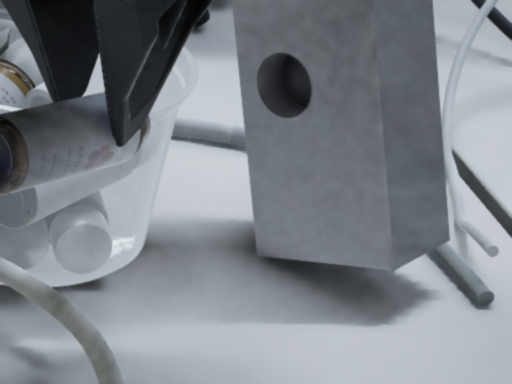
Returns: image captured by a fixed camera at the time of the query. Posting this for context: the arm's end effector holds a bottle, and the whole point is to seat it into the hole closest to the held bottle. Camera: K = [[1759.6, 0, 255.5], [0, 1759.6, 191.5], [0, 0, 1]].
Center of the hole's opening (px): [283, 85]

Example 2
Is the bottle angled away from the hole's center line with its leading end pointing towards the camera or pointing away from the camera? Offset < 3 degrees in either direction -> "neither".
Away

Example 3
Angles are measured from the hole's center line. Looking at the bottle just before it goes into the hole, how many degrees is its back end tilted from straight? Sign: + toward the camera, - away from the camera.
+4°

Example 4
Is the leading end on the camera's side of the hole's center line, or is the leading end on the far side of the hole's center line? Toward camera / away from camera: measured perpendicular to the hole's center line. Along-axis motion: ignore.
Camera's side

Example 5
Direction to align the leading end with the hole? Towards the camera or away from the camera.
Away
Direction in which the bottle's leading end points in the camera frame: [0.54, -0.18, 0.82]
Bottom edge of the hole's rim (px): [294, 117]

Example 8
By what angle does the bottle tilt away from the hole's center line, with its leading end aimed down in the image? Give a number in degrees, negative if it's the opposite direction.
3
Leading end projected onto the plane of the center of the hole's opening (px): [286, 69]
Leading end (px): [131, 123]
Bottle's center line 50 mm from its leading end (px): [33, 146]
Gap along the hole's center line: 90 mm
